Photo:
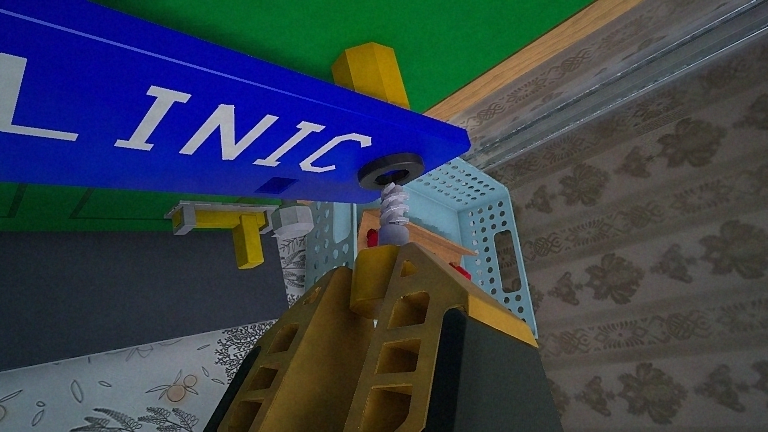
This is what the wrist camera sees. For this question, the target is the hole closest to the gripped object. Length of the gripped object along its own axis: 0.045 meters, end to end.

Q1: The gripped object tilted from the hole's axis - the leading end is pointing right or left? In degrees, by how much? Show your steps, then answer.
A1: Leading end at (395, 188)
30 mm back along its center line: (392, 265)
If it were straight, that would be at (416, 269)
The difference has a component of 21.5 px left
At about 3.0 px/mm, that's 21.5 / 3.0 = 7.2 mm
Its back end leans asin(7.2 / 30) = 14° that way, so its leading end points right
Answer: 14 degrees right
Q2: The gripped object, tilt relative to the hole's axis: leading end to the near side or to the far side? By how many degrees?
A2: 17 degrees to the far side
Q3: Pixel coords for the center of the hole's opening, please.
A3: (392, 177)
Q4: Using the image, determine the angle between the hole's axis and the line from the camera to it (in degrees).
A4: 71
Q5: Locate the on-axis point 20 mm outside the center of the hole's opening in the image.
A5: (406, 231)
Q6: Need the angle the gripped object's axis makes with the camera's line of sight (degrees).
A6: 56
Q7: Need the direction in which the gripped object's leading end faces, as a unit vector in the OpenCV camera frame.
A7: [0.04, -0.87, 0.50]
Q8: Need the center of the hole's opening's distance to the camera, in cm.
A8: 14.5 cm
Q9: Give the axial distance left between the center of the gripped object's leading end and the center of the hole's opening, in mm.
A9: 3.3
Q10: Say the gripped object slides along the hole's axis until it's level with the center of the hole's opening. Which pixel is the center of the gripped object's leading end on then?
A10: (393, 180)
